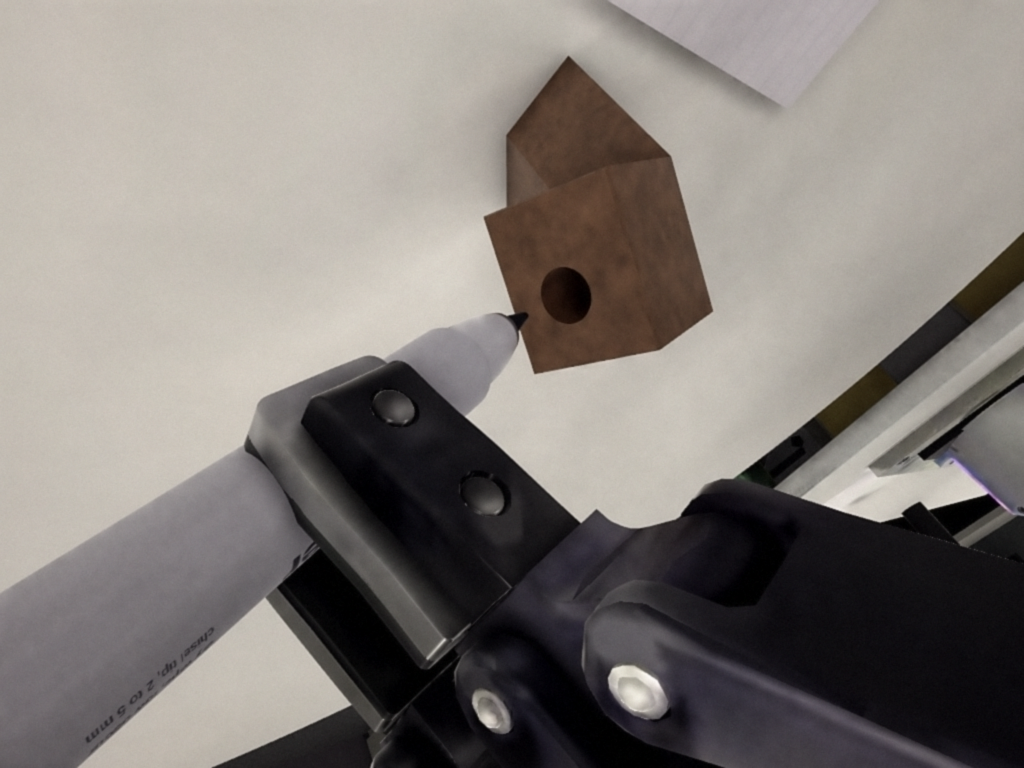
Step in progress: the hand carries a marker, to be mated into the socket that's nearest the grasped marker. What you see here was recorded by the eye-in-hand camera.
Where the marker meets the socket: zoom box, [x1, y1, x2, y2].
[350, 160, 670, 480]
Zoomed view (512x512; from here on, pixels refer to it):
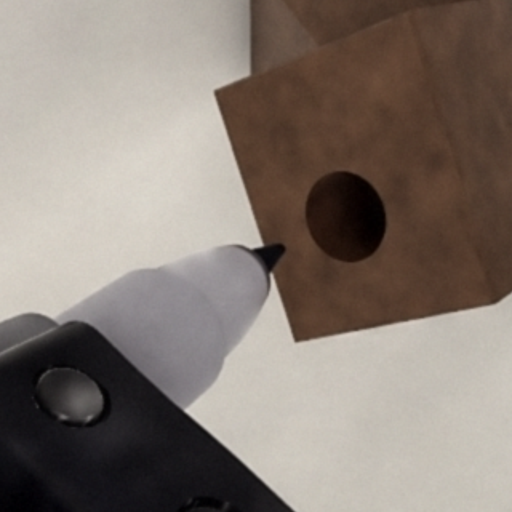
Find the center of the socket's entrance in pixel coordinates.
(344, 217)
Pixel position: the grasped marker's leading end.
(272, 252)
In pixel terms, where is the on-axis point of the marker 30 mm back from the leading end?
(151, 343)
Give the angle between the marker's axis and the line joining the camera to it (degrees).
34°
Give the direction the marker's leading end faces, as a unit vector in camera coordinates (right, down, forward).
[0.46, -0.42, 0.78]
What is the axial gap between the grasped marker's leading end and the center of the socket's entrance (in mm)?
20 mm
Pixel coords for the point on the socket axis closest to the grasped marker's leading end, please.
(269, 250)
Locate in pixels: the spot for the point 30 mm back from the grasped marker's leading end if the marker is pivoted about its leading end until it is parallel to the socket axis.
(125, 317)
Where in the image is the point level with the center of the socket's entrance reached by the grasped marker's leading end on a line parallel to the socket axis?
(347, 219)
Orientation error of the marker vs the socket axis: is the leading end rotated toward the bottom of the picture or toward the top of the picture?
Up
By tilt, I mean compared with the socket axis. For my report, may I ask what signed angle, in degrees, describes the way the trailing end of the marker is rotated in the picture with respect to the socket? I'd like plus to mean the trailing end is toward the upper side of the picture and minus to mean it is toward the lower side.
-7°
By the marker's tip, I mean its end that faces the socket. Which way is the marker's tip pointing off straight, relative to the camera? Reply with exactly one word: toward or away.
away
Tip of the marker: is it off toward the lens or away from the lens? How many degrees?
Away from the lens, 3°
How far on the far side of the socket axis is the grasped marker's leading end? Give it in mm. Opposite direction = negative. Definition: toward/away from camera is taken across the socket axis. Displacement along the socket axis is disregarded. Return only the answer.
0
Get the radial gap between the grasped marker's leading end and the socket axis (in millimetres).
1 mm
